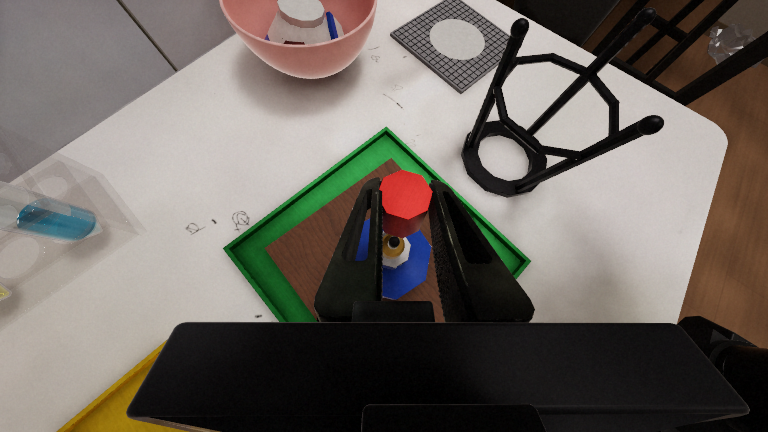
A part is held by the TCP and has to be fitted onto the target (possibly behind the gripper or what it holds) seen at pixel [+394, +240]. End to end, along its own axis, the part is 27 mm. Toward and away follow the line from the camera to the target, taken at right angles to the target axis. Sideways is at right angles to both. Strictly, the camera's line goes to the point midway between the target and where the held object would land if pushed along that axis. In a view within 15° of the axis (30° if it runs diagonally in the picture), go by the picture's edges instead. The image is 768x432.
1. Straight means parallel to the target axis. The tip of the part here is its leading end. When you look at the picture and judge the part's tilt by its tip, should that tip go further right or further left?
The tip should go further left.
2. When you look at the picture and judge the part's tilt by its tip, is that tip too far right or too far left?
The tip is too far right.
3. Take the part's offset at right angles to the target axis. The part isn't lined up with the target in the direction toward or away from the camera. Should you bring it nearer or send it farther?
Nearer
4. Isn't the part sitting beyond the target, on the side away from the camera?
Yes
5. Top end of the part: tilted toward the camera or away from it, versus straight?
Away
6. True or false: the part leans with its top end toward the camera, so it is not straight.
False
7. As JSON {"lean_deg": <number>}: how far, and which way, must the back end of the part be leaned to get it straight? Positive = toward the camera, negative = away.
{"lean_deg": 3}
